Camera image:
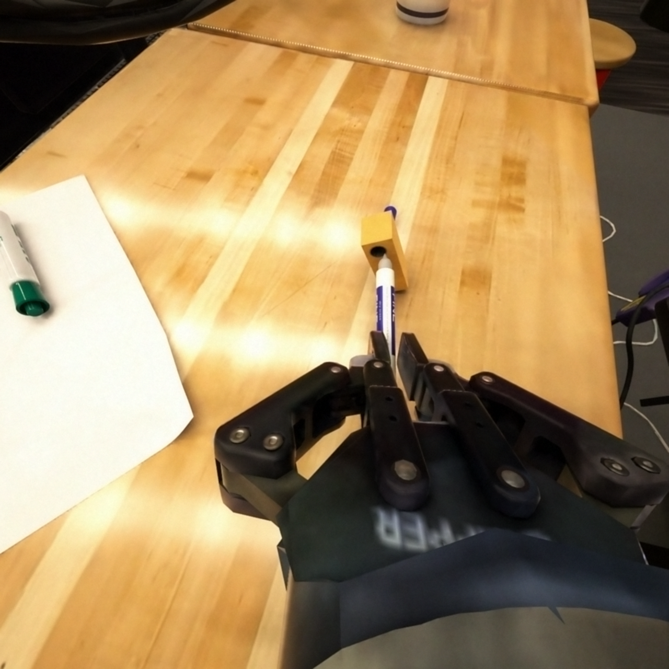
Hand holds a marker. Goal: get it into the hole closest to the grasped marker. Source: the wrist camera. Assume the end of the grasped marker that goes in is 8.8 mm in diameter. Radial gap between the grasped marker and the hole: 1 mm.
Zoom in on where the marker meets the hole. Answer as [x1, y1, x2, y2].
[330, 210, 430, 310]
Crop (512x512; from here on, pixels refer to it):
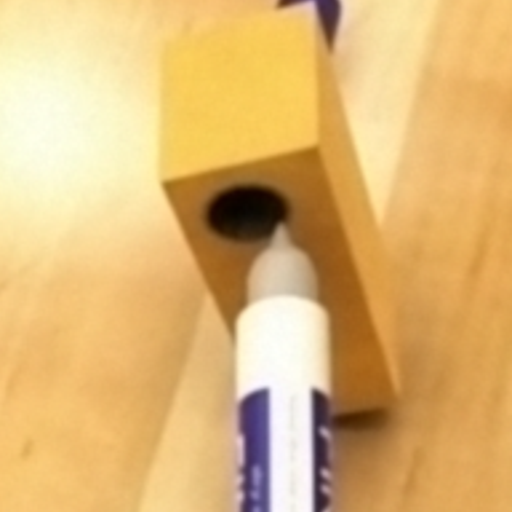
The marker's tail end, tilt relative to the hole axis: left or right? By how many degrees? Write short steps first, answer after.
Leading end at (281, 224)
30 mm back along its center line: (284, 426)
If it were straight, that would be at (283, 415)
The difference has a component of 1.2 px right
At about 8.04 px/mm, that's 1.2 / 8.04 = 0.1 mm
Its tail end leans asin(0.1 / 30) = 0° that way
Answer: 0°
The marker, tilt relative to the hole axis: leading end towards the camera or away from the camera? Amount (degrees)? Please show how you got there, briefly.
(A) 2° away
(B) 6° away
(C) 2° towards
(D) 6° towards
Leading end at (281, 224)
30 mm back along its center line: (284, 426)
If it were straight, that would be at (283, 415)
The difference has a component of 12.8 px away from the camera
At about 4.35 px/mm, that's 12.8 / 4.35 = 2.9 mm
Its tail end leans asin(2.9 / 30) = 6° that way, so its leading end points towards the camera
Answer: D
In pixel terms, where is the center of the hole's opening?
(246, 213)
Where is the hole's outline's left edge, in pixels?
(206, 216)
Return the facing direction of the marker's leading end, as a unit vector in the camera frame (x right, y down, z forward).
[0.04, -0.95, 0.32]
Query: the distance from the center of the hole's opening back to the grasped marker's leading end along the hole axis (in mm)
1.7 mm
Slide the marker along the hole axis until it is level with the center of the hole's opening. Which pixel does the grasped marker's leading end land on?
(280, 214)
